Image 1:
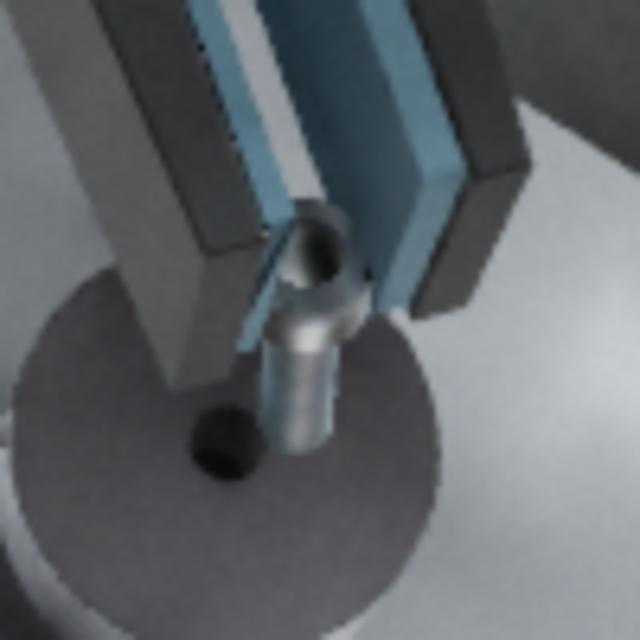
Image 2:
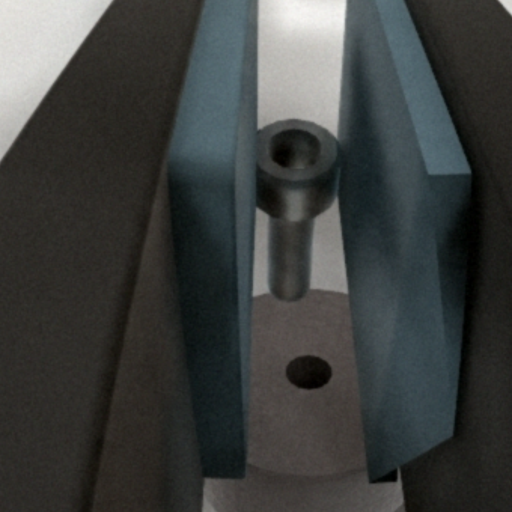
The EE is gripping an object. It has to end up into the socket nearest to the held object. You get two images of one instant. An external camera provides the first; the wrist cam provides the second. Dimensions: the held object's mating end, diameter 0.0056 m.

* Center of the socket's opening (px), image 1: (228, 443)
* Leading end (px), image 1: (295, 424)
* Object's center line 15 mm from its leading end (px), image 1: (301, 328)
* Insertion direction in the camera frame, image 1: [-0.20, 0.17, 0.97]
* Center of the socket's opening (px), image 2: (308, 372)
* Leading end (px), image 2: (288, 285)
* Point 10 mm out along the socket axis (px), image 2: (311, 323)
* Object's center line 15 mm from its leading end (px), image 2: (291, 215)
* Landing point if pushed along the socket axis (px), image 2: (287, 357)
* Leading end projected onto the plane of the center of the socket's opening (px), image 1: (272, 464)
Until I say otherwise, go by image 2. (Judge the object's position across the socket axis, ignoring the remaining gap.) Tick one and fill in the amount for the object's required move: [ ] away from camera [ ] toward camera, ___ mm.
Toward camera, 2.6 mm
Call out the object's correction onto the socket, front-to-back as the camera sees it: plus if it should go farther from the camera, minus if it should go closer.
-2.6 mm
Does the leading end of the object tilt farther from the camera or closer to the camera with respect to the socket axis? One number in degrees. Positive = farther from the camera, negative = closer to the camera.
15
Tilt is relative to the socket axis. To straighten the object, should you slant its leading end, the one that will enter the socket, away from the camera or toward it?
toward
